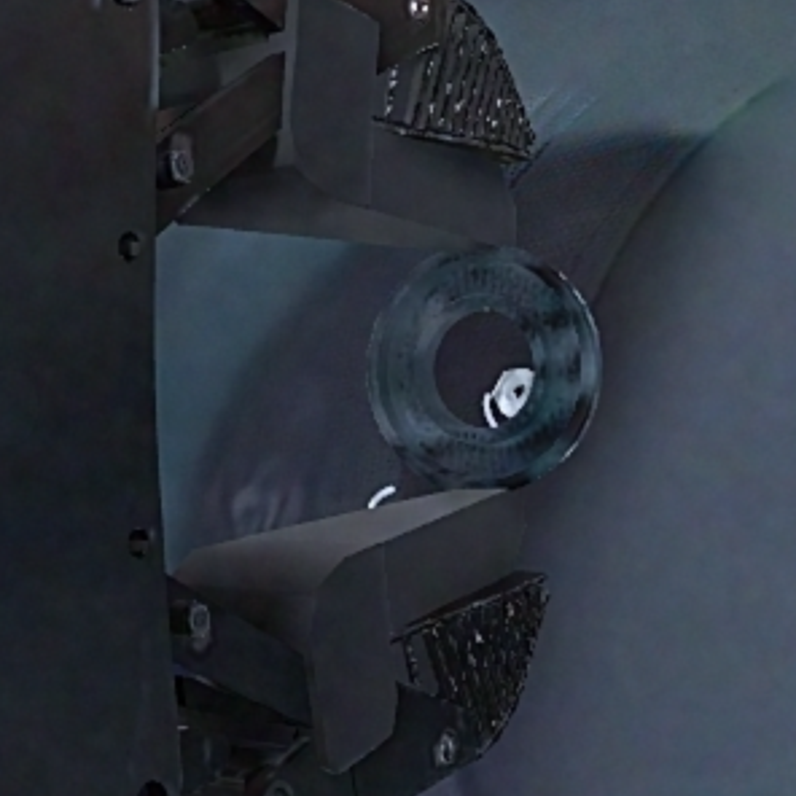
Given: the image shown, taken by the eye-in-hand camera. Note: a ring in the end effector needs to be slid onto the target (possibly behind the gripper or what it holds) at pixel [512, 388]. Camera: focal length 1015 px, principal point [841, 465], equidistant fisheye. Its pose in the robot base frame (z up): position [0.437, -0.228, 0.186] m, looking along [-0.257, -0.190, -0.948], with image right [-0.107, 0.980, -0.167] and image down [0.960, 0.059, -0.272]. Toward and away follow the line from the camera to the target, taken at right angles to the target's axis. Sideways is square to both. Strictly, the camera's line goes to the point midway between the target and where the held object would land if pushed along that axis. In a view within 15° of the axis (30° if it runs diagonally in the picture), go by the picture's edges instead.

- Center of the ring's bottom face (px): [486, 369]
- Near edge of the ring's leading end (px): [586, 432]
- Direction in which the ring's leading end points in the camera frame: [0.02, -0.09, 1.00]
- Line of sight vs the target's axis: 34.7°
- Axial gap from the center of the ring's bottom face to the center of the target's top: 10.7 mm
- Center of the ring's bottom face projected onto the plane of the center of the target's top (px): [511, 387]

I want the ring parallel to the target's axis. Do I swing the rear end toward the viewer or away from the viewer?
Away

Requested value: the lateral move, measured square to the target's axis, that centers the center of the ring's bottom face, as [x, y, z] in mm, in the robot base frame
[0.1, 0.3, 0.0]

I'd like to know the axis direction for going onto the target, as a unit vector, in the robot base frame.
[0.00, 0.00, -1.00]

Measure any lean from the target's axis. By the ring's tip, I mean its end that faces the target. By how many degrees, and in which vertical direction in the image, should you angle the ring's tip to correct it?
12.3° down

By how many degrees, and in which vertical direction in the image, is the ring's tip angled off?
12.3° up

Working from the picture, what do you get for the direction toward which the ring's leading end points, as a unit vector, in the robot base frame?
[-0.34, -0.17, -0.92]
